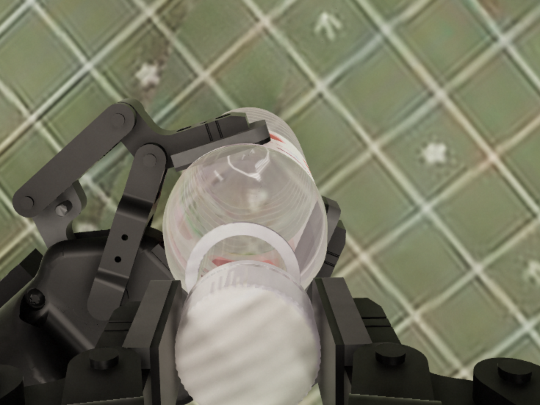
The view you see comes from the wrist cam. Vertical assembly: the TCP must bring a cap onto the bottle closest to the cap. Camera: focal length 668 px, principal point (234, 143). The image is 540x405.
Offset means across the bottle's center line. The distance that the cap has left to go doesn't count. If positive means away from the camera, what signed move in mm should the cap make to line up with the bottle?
+2.5 mm
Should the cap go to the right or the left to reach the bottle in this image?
The left
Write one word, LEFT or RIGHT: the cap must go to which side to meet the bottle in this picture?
LEFT
